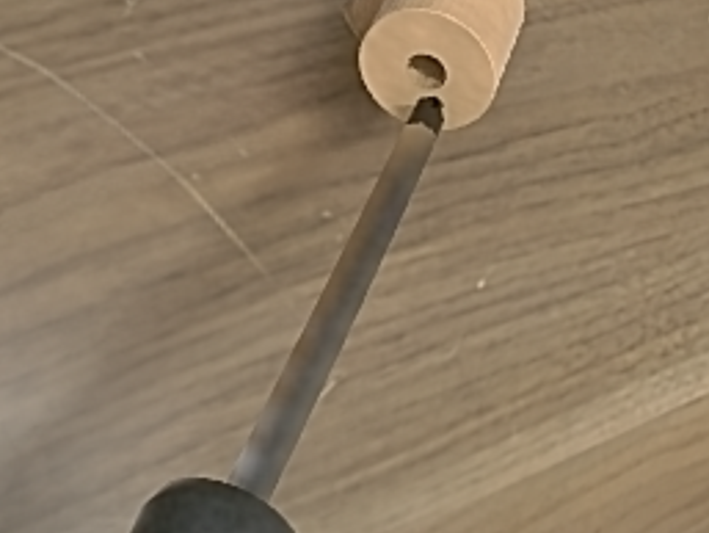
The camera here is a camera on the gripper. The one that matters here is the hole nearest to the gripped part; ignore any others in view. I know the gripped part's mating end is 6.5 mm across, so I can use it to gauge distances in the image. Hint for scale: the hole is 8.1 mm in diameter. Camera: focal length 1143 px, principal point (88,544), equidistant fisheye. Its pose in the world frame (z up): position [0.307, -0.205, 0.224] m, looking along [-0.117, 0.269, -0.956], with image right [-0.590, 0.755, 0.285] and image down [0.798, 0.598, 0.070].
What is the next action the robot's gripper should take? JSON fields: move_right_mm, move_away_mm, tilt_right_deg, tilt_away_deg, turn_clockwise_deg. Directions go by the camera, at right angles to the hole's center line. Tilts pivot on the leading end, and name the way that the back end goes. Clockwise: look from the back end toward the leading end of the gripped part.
{"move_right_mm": -4.1, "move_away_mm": -4.6, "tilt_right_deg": 0, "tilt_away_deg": 0, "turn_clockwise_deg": 0}
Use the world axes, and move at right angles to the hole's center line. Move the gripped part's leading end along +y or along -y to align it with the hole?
-y
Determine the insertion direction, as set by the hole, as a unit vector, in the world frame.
[-0.93, 0.00, -0.37]
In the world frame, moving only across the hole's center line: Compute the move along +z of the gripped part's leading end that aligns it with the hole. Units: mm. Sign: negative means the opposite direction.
2.4
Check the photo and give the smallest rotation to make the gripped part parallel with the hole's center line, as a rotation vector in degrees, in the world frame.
[0, 0, 0]
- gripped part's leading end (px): (435,100)
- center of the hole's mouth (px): (426,71)
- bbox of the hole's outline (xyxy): [405, 53, 446, 89]
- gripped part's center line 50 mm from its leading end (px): (362,255)
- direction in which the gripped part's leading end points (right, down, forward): [0.44, -0.77, 0.46]
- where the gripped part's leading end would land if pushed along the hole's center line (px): (436,98)
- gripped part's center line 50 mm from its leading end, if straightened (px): (362,254)
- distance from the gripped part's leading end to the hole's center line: 6.1 mm
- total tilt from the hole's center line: 0°
